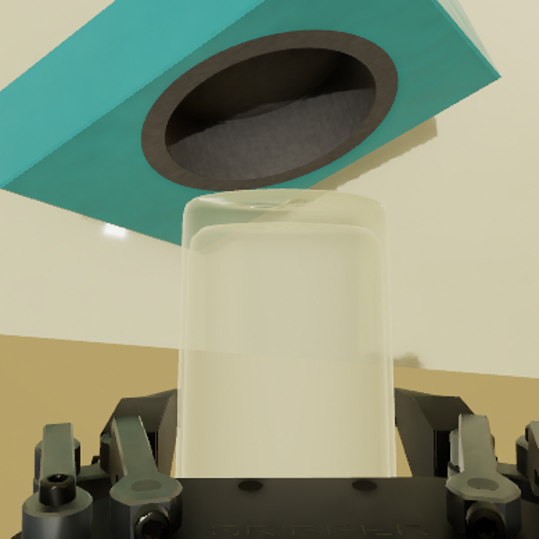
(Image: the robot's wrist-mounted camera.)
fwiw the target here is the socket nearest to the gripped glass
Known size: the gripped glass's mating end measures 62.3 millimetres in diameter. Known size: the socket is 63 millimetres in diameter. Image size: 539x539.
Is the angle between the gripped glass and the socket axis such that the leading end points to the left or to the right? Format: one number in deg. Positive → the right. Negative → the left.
18
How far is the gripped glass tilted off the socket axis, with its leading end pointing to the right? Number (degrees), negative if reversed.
18
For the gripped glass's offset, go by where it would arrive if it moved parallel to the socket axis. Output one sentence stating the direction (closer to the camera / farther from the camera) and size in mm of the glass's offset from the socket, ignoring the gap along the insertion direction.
The glass is 24.6 mm farther from the camera.
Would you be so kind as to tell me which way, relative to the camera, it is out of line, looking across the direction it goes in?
Away from the camera
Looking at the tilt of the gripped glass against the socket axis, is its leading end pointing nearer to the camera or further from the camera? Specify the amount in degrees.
Nearer, 19°
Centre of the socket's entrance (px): [272, 121]
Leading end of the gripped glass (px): [284, 200]
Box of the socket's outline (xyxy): [164, 48, 376, 180]
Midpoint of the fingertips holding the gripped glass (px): [283, 396]
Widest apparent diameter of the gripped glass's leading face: 194 px
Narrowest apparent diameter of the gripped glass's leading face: 24 px
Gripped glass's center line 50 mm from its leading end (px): [285, 370]
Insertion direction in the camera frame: [-0.25, -0.81, 0.54]
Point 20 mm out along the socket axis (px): [291, 179]
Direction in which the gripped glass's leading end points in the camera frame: [0.01, -0.98, 0.22]
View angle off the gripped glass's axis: 83°
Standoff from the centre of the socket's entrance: 13.4 mm
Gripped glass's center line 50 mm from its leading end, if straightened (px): [335, 358]
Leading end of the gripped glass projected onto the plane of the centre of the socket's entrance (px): [273, 164]
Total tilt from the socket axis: 26°
